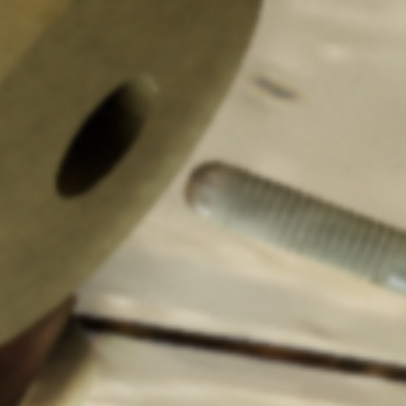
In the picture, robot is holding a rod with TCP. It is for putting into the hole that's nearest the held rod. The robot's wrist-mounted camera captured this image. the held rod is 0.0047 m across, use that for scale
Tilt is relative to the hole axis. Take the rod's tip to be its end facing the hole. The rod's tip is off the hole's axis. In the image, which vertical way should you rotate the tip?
Up

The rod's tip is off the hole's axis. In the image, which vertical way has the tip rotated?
Down

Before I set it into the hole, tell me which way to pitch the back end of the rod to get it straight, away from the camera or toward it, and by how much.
Toward the camera by 8°

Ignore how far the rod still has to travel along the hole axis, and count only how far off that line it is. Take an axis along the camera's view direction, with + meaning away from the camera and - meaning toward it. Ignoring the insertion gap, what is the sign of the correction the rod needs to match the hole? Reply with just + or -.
-

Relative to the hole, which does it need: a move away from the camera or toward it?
toward
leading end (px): (189, 181)
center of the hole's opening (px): (107, 136)
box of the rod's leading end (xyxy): [176, 153, 201, 208]
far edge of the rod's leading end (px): (192, 184)
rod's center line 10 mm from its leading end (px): (318, 230)
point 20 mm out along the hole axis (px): (343, 291)
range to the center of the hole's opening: 9.6 cm
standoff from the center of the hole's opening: 5.5 mm
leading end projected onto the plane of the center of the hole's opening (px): (127, 141)
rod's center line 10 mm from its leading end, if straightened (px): (302, 255)
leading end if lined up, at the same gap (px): (171, 178)
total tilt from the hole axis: 15 degrees
